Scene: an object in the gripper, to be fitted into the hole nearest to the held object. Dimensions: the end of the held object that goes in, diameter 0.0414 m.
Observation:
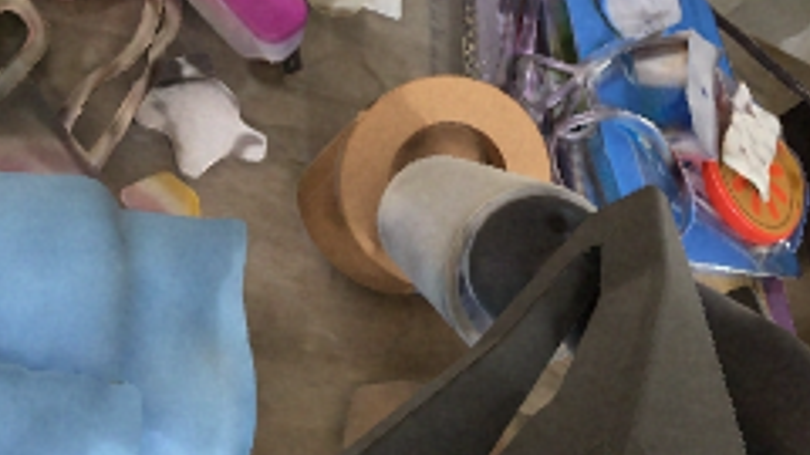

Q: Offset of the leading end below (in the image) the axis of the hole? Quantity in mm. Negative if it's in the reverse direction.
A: 10.8
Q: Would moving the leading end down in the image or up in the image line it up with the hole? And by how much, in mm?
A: Up, 10.8 mm
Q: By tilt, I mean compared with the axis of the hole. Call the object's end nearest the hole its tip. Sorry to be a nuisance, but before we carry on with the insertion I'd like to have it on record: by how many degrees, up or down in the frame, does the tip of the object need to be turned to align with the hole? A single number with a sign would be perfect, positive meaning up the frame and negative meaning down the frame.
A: -4°
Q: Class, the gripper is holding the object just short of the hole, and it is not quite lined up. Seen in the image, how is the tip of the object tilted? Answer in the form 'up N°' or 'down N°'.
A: up 4°
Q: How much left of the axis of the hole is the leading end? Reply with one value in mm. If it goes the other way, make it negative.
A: 5.6
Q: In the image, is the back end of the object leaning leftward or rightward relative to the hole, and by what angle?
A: Rightward, 3°
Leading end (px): (439, 217)
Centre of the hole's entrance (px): (449, 182)
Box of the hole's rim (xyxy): [388, 121, 508, 243]
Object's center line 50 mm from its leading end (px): (481, 246)
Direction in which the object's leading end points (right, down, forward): [-0.35, -0.09, 0.93]
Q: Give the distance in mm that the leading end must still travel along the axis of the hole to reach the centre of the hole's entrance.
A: Can't tell exactly when looking along the axis: roughly 7 to 36 mm. A side view would settle it.
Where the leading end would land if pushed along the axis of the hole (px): (433, 213)
